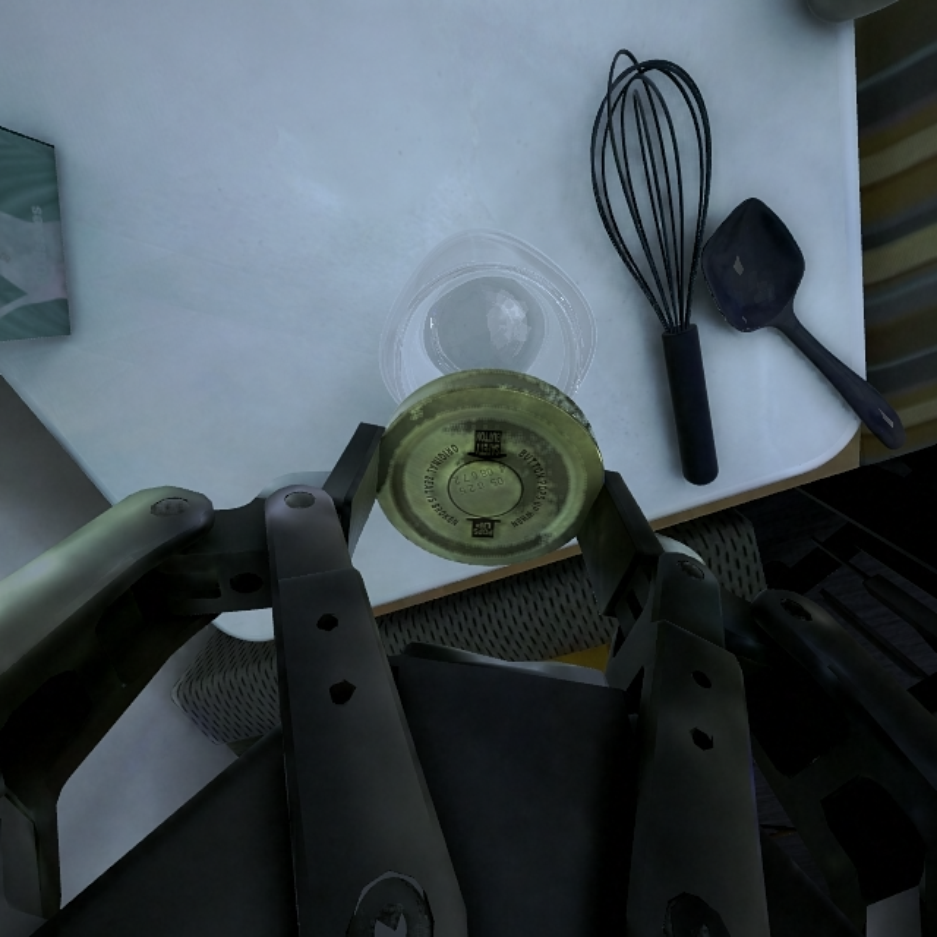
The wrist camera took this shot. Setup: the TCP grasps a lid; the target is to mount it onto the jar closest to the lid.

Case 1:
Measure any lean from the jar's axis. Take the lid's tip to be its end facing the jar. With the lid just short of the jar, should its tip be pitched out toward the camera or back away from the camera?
Back away from the camera

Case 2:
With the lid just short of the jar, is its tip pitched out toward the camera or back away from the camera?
Out toward the camera

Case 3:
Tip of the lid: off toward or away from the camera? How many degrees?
Toward, 14°

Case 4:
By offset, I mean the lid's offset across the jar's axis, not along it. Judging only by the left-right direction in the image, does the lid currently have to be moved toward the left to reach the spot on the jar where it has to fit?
No

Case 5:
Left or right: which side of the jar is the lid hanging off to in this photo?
left

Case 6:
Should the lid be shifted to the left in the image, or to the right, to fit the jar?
It should be shifted to the right.

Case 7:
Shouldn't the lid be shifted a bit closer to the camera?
Yes

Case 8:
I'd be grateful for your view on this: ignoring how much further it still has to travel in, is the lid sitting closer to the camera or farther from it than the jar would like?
farther
